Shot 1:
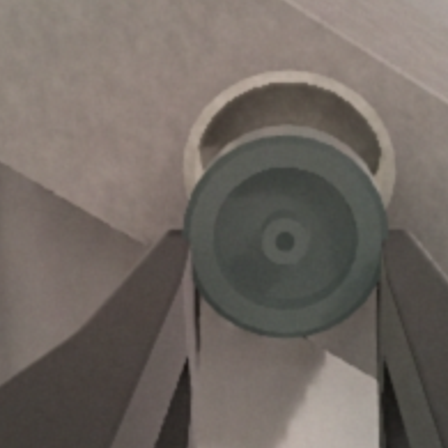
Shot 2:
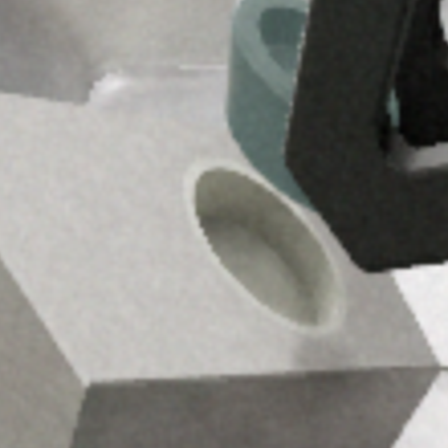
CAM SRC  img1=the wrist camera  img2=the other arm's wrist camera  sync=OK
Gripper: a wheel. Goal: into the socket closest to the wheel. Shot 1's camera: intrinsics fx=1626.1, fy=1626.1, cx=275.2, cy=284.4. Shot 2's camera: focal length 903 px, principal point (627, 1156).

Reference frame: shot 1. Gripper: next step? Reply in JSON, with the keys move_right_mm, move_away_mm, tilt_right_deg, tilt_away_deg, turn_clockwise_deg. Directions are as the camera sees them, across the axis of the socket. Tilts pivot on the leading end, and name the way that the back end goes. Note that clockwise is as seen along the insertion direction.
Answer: {"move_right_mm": 0.0, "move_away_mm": 0.0, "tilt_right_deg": 1, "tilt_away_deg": 15, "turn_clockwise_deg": 0}
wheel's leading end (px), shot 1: (287, 221)
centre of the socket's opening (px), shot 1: (289, 171)
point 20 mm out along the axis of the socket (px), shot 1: (286, 244)
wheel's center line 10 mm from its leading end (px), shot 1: (285, 237)
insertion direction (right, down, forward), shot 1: [0.02, -0.44, 0.90]
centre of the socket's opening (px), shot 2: (270, 249)
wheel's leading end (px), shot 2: (306, 158)
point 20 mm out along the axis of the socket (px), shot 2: (323, 117)
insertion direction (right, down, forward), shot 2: [-0.66, 0.15, 0.74]
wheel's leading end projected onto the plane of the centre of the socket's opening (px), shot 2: (269, 248)
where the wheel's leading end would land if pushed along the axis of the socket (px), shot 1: (289, 171)
